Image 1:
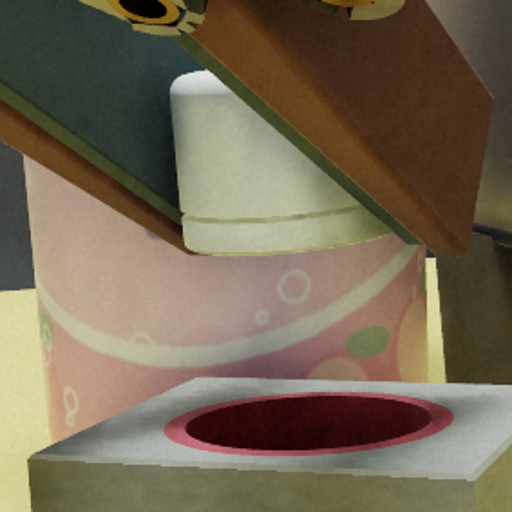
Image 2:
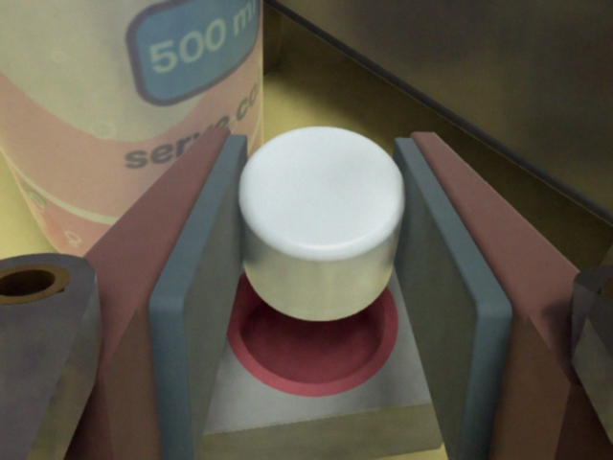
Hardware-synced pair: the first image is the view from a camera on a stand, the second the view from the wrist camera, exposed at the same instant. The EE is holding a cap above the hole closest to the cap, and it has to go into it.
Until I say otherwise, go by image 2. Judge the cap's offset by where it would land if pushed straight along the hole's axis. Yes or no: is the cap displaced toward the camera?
Yes
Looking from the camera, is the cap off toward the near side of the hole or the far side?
Near side
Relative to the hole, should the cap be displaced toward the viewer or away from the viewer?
Away from the viewer
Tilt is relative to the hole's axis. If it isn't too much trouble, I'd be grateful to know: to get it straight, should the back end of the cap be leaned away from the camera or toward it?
Away
